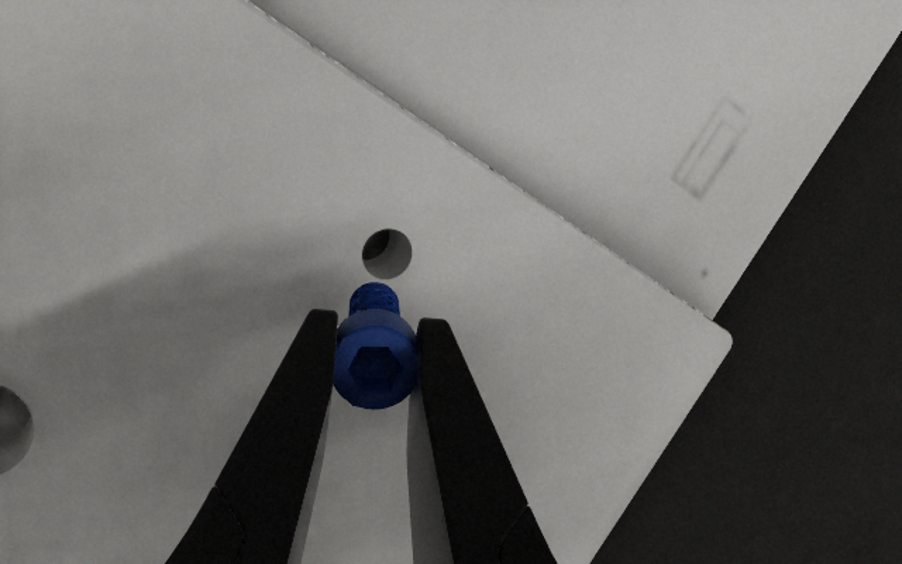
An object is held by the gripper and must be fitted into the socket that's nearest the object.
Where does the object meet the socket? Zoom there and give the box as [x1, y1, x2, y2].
[310, 180, 530, 400]
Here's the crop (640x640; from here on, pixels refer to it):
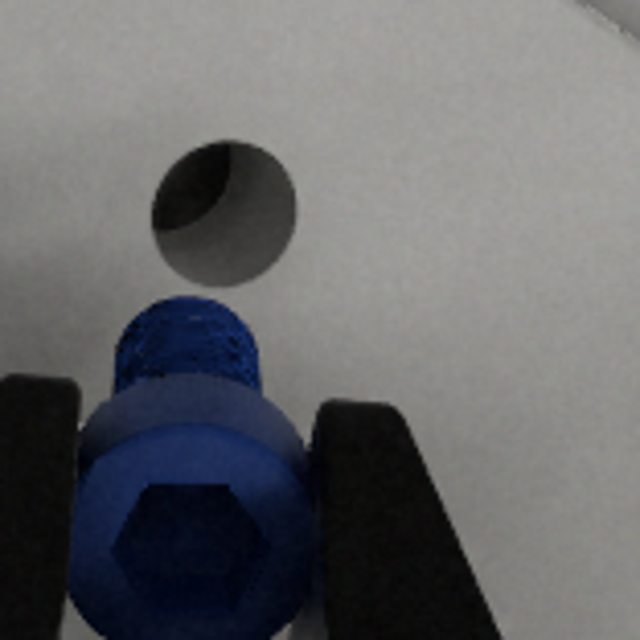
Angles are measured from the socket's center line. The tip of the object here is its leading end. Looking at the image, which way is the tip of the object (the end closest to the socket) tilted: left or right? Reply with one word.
right
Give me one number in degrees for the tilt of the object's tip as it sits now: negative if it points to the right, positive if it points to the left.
-15°
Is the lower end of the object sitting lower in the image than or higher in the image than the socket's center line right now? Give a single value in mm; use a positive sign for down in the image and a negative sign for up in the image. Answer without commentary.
5.9
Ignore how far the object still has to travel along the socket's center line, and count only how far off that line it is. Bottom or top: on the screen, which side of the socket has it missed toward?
bottom
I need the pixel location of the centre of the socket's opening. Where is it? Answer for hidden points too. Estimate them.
(225, 214)
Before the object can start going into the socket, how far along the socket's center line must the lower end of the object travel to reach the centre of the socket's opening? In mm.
9.9 mm
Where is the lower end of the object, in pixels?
(186, 360)
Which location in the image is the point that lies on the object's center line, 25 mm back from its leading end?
(188, 522)
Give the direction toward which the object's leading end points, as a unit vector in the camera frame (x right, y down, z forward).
[-0.07, -0.30, 0.95]
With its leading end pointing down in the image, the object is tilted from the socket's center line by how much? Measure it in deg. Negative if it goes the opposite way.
-2
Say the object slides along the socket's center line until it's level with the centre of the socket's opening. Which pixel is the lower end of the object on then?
(142, 316)
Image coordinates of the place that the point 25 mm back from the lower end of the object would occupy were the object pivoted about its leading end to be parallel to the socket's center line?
(319, 497)
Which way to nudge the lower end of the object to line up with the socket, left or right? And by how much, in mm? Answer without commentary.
right, 5.3 mm
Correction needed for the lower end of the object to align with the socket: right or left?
right
